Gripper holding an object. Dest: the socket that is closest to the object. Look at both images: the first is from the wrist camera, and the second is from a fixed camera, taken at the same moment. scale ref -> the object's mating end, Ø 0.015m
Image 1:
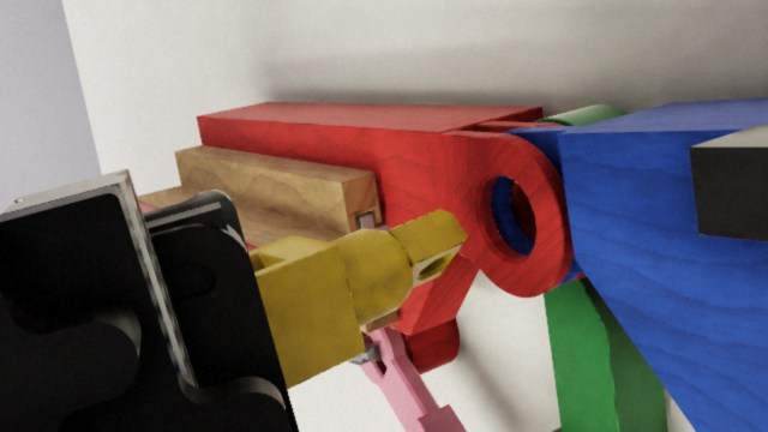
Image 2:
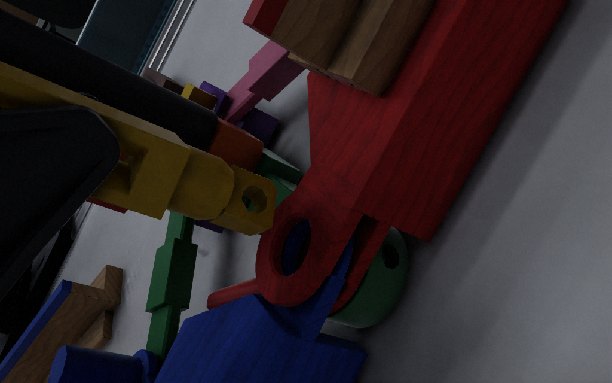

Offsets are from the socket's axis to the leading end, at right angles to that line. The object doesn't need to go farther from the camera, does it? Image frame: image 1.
No, it doesn't.
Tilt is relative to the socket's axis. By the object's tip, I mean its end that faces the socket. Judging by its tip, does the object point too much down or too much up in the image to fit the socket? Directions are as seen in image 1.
up
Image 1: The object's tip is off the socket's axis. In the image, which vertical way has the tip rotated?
Up
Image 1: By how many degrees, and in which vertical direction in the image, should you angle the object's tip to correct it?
4° down
